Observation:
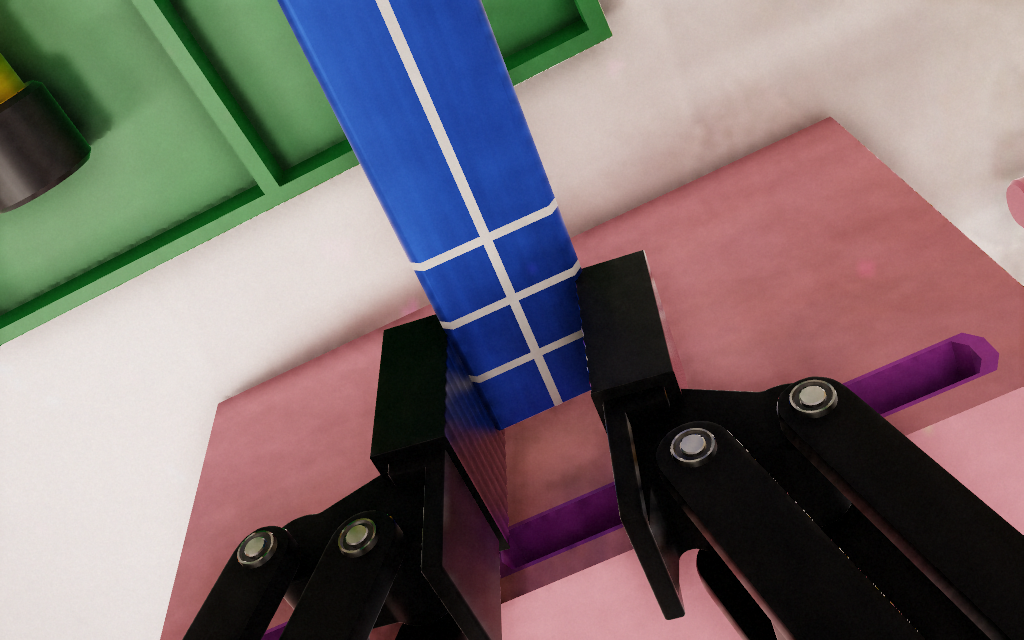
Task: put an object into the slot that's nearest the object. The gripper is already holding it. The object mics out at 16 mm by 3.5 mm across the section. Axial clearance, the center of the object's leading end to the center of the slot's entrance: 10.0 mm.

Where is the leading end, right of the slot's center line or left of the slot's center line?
Right
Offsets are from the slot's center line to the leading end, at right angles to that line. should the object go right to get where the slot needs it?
no
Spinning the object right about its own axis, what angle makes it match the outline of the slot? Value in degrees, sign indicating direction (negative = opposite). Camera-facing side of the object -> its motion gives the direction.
-6
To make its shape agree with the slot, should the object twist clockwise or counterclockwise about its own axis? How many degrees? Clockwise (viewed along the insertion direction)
Clockwise, 6 degrees
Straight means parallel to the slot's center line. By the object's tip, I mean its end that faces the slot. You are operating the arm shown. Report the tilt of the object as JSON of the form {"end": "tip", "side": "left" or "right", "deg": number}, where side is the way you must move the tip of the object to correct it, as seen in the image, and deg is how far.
{"end": "tip", "side": "right", "deg": 4}
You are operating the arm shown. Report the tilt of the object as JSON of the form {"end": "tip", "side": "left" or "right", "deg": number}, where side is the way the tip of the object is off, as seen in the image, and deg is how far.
{"end": "tip", "side": "left", "deg": 4}
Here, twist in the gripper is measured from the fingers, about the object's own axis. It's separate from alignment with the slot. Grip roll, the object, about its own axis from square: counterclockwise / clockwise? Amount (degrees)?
Counterclockwise, 13 degrees
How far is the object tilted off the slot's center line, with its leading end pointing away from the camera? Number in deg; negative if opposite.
5
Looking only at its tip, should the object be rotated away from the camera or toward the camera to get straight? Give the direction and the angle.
Toward the camera, 5°
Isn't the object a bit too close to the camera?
No
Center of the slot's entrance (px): x=574, y=522
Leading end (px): x=557, y=400
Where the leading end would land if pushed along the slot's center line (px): x=589, y=458
